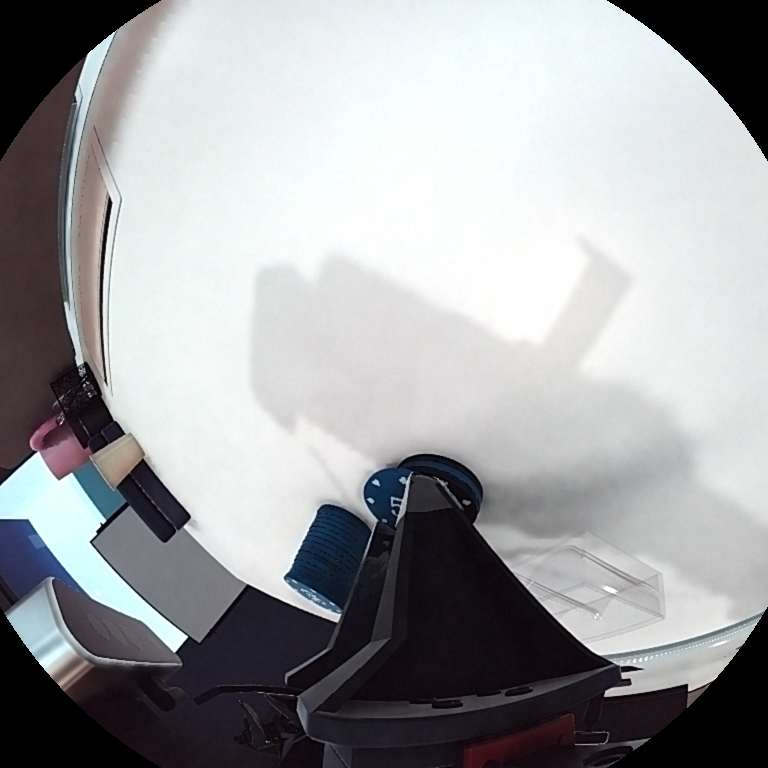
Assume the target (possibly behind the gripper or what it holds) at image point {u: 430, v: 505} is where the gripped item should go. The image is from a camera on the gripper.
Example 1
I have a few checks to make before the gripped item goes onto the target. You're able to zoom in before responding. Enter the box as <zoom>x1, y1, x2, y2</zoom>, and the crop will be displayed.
<zoom>320, 370, 520, 570</zoom>
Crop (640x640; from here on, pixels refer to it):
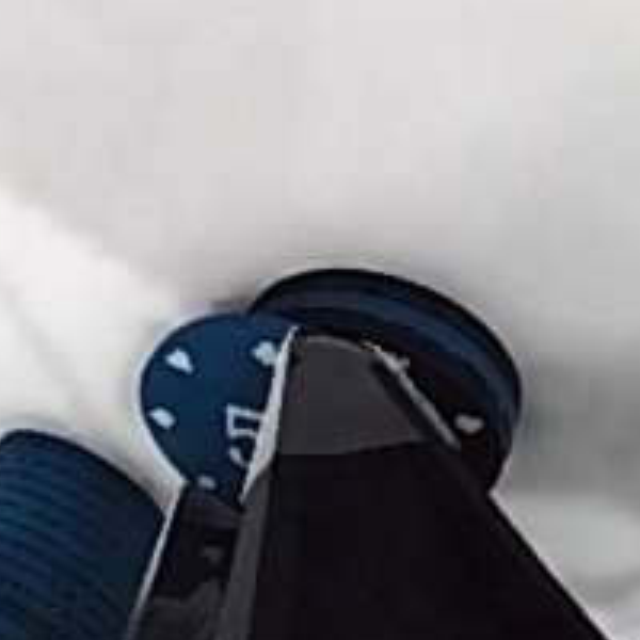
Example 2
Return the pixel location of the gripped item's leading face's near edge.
(330, 333)
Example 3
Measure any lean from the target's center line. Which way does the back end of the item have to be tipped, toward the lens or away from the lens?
Away from the lens
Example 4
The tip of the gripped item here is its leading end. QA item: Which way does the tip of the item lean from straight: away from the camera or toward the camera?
The tip leans 3° away from the camera.
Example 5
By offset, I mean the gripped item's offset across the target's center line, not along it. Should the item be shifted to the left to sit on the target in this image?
No
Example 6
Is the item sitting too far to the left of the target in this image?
Yes
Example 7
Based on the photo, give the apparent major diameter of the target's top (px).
303
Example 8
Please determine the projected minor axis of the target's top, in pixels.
174
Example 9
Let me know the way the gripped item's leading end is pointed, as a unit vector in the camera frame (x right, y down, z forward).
[0.43, -0.44, 0.79]
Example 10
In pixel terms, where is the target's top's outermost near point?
(396, 344)
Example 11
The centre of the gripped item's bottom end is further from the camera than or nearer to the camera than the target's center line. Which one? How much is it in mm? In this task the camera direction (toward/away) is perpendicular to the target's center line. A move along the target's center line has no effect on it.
1 mm nearer
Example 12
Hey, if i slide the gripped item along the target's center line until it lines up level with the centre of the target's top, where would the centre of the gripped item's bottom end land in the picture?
(300, 407)
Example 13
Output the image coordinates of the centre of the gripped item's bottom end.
(289, 430)
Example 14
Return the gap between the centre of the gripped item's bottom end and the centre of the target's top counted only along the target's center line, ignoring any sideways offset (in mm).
4
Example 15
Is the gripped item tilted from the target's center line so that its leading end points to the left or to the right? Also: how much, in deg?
1° right
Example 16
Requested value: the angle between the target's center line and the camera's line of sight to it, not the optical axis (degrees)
55
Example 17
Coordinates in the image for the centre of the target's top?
(352, 433)
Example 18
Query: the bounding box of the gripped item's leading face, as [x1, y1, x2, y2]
[149, 313, 440, 528]
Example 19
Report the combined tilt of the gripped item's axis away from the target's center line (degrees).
4
